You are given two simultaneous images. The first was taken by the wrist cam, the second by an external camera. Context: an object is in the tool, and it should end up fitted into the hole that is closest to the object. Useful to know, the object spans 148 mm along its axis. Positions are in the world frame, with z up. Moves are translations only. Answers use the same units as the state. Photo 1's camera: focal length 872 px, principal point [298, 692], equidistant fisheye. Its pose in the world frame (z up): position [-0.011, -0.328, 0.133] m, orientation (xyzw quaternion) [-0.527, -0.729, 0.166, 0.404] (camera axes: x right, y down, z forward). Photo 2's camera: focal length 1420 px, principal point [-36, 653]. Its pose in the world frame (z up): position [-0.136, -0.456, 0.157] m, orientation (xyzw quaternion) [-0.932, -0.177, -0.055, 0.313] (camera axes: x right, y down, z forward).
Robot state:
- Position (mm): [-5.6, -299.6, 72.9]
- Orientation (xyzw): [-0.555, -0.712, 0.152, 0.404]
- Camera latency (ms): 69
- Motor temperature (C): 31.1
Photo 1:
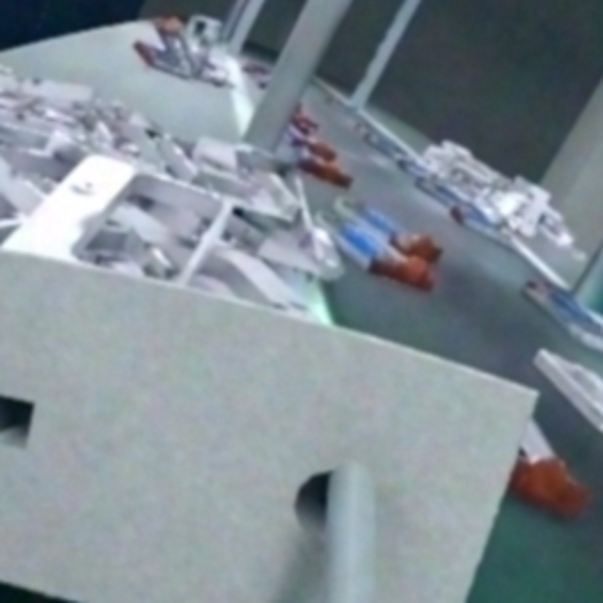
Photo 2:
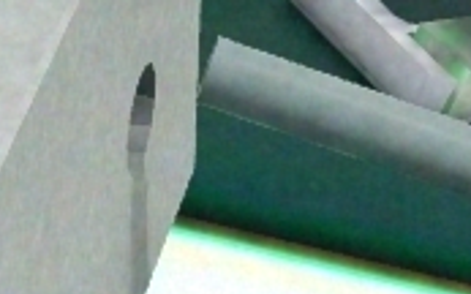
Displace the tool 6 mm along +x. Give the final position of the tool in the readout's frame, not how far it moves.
[0.4, -299.6, 72.9]
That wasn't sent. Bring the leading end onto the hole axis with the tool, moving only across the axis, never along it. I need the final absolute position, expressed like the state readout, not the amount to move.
[-3.8, -300.2, 66.6]
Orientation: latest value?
[-0.555, -0.712, 0.152, 0.404]
